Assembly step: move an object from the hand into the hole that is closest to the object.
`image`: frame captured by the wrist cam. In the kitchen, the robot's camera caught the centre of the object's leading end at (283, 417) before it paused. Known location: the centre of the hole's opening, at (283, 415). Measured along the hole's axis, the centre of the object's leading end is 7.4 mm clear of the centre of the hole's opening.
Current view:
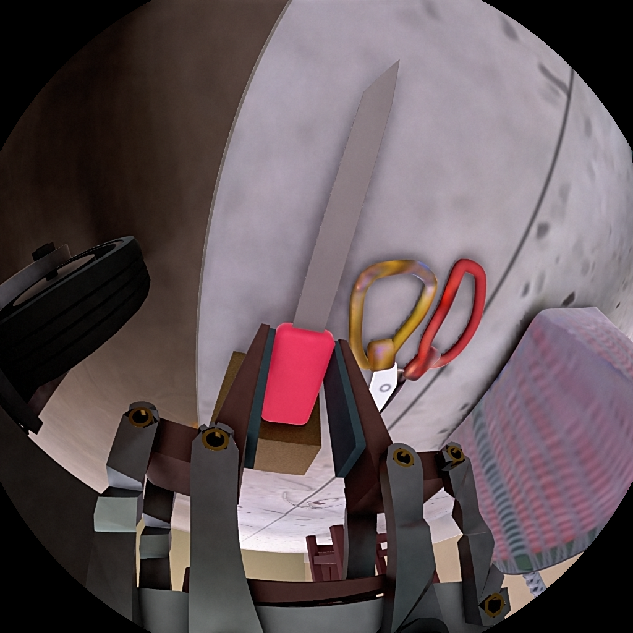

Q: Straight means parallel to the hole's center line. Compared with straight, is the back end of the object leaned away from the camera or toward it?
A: Away from the camera
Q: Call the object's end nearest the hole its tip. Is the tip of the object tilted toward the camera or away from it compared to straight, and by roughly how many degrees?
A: Toward the camera, 9°
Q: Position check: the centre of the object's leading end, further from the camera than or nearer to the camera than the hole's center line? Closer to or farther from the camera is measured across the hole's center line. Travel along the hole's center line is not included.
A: Nearer
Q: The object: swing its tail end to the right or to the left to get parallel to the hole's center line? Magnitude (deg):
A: 0°
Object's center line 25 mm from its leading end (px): (292, 385)
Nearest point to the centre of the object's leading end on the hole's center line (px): (285, 409)
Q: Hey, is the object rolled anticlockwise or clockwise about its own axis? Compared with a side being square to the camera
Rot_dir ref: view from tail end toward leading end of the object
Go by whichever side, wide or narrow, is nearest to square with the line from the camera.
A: Anticlockwise
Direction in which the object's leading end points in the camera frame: [-0.26, 0.89, 0.38]
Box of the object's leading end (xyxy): [261, 408, 304, 426]
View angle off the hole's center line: 34°
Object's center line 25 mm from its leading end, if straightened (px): (290, 390)
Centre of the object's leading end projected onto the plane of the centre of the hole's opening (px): (281, 424)
